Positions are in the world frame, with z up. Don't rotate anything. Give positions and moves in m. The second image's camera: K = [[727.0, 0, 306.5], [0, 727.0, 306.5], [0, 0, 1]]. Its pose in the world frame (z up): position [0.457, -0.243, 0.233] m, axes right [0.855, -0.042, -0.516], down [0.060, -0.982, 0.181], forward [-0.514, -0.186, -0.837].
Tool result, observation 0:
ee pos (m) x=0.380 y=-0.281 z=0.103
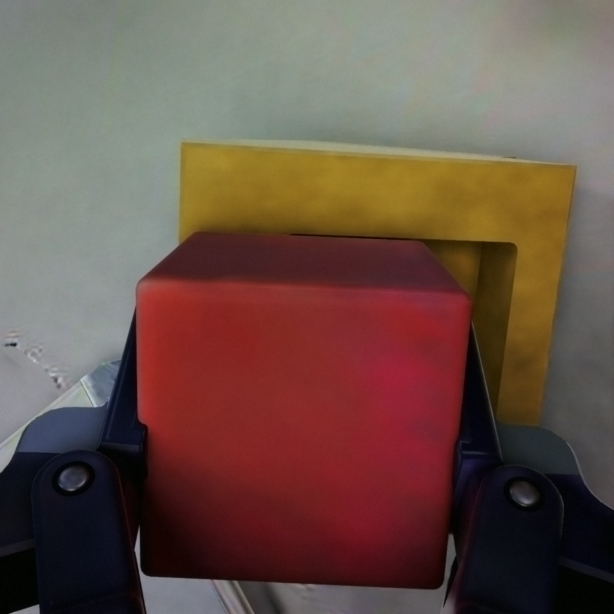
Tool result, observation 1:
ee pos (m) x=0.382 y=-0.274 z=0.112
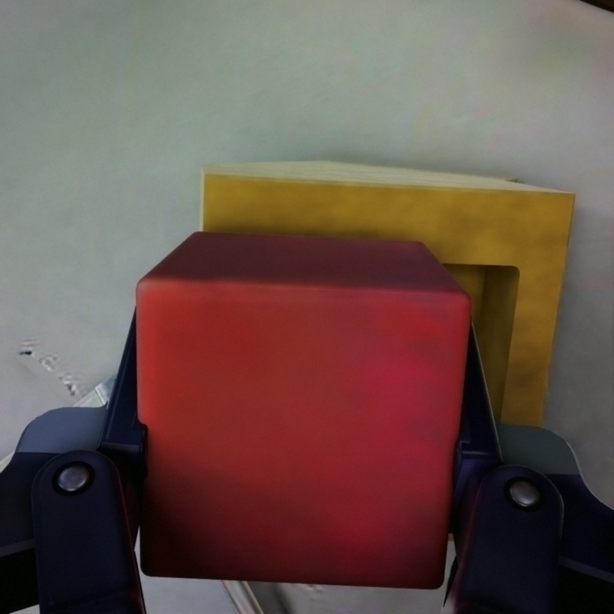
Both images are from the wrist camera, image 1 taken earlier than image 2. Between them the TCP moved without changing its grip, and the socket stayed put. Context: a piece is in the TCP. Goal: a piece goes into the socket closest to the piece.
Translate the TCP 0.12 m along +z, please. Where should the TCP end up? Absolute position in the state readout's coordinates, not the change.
x=0.382 y=-0.274 z=0.232
